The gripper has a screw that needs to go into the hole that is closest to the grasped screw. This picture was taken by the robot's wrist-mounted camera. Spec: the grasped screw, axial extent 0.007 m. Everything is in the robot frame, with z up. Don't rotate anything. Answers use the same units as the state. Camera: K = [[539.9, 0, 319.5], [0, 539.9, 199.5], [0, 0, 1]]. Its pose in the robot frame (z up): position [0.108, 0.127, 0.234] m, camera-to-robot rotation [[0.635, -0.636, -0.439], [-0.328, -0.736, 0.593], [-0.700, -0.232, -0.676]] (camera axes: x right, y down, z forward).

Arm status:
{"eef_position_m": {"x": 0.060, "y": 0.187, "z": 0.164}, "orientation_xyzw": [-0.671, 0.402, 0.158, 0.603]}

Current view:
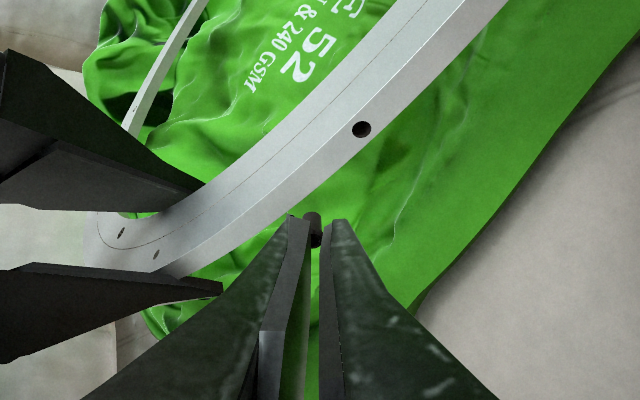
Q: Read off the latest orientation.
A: [-0.671, 0.402, 0.158, 0.603]
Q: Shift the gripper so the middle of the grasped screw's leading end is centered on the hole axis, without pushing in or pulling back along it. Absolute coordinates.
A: {"x": 0.077, "y": 0.186, "z": 0.162}
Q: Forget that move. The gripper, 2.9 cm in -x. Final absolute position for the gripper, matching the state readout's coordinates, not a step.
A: {"x": 0.031, "y": 0.187, "z": 0.164}
